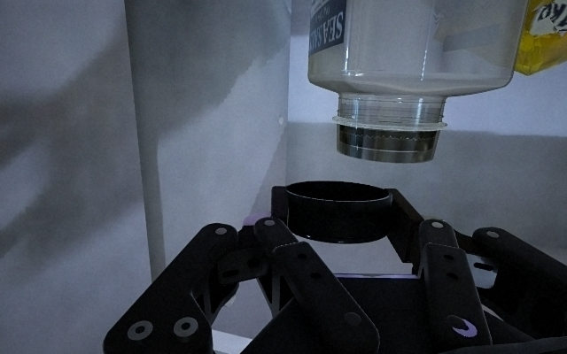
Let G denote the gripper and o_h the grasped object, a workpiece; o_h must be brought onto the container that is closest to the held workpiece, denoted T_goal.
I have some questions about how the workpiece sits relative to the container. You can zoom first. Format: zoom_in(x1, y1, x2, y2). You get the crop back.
zoom_in(170, 0, 520, 350)
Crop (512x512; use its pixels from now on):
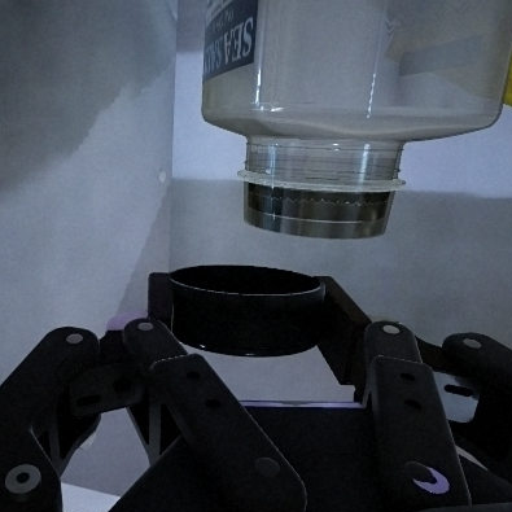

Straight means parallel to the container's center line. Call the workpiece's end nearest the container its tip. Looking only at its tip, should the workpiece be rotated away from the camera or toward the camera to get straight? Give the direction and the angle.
Toward the camera, 7°

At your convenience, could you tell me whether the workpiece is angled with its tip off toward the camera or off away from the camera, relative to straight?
Away

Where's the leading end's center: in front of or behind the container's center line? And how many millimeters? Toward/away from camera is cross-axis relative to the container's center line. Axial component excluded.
Unclear from this view: probably between 22.0 mm in front and 11.0 mm in front. A closer look or another angle would help.

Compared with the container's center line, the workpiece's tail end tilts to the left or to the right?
Right

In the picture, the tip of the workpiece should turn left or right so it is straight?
right

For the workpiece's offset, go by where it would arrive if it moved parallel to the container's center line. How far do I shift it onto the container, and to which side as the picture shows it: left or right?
21.7 mm to the right

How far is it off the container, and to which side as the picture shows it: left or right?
21.7 mm to the left

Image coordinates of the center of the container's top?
(311, 223)

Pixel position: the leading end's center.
(243, 277)

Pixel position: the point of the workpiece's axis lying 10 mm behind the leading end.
(241, 305)

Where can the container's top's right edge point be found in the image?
(384, 229)

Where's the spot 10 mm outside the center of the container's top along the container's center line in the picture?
(308, 250)

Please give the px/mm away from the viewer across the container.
0.5

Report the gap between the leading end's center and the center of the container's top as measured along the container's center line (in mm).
18.0 mm

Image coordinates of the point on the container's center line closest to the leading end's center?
(305, 271)

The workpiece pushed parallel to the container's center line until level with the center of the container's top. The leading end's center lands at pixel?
(247, 227)

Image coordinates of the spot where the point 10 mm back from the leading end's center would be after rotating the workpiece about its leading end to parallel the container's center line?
(241, 304)
